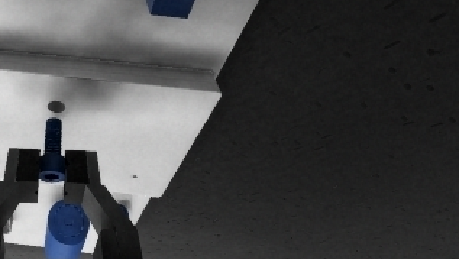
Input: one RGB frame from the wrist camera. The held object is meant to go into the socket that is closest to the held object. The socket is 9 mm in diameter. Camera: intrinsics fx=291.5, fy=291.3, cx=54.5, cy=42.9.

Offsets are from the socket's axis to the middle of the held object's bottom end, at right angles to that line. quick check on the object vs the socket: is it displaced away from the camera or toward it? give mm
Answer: away from the camera, 6.7 mm
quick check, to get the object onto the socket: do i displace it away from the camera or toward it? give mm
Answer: toward the camera, 6.7 mm
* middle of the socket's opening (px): (56, 107)
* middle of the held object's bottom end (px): (54, 121)
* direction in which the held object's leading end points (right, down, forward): [0.03, -0.68, 0.74]
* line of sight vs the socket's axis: 50.5°
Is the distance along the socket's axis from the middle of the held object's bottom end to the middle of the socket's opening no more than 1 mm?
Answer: no
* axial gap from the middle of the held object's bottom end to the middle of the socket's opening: 3.9 mm
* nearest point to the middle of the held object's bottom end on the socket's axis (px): (55, 113)
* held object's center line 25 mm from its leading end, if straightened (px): (48, 167)
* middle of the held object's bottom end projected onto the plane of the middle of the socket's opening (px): (54, 115)
